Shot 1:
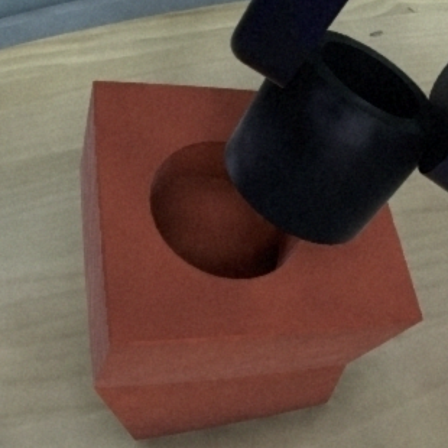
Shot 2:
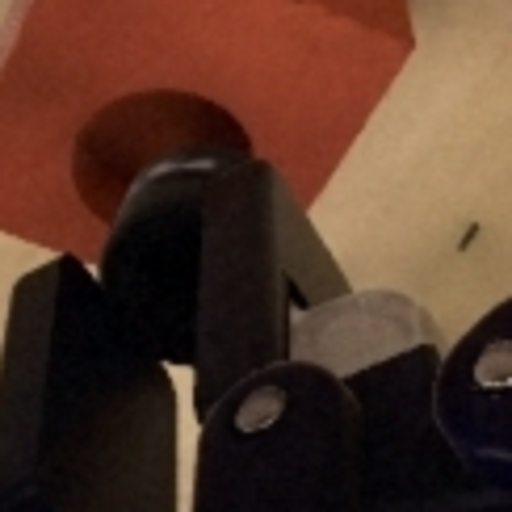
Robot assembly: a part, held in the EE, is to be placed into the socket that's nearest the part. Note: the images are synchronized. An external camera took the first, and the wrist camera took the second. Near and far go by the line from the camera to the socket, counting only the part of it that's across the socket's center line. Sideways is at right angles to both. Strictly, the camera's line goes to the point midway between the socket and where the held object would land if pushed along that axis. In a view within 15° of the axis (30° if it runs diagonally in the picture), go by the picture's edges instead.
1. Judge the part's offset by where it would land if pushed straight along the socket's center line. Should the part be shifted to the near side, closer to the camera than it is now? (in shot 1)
No

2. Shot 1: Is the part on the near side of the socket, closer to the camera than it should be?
Yes

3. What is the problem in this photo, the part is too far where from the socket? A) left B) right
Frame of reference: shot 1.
B

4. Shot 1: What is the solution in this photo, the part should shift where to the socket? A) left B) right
A

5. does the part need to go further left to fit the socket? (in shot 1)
yes

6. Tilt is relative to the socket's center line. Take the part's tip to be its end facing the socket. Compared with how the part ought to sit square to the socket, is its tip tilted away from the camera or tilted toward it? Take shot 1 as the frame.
Toward it

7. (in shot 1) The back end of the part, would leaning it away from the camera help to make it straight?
No

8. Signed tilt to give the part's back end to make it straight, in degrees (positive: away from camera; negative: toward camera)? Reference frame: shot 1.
-16°
